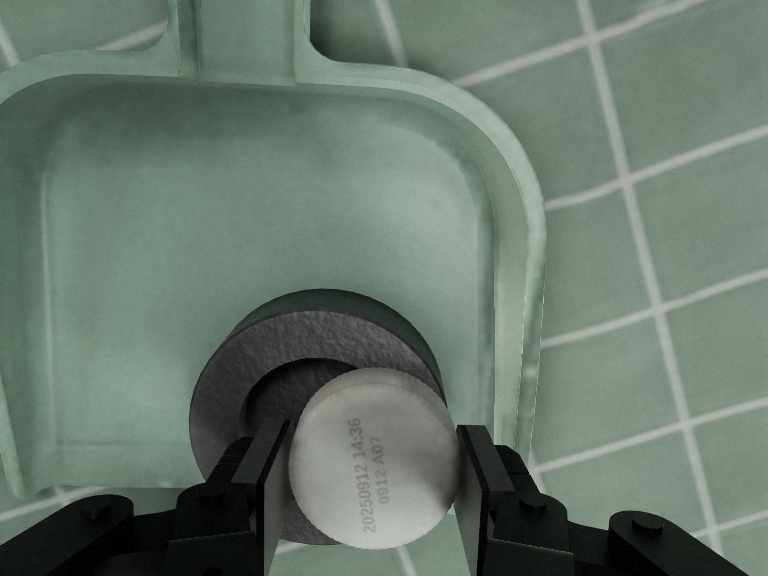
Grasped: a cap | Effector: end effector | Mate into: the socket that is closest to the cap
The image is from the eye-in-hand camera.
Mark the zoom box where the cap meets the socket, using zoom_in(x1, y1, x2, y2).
zoom_in(140, 166, 550, 576)
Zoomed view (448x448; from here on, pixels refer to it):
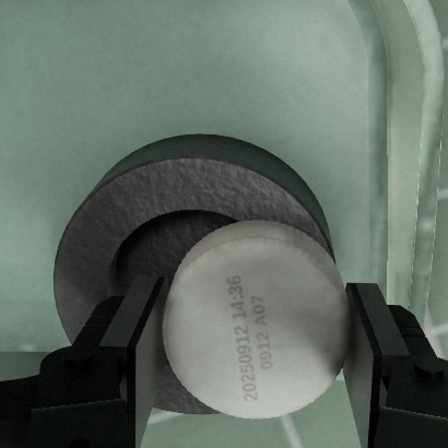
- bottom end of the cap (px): [257, 304]
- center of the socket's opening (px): [195, 292]
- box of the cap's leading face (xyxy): [170, 219, 345, 385]
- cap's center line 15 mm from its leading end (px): [256, 333]
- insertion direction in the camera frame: [0.01, -0.25, 0.97]
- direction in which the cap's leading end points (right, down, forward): [0.01, -0.15, 0.99]
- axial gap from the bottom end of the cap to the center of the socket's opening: 3.1 mm
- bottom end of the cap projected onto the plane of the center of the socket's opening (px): [258, 297]
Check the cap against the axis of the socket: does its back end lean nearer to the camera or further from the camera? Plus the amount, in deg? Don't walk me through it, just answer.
nearer, 6°
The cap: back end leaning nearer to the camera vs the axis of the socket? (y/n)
yes
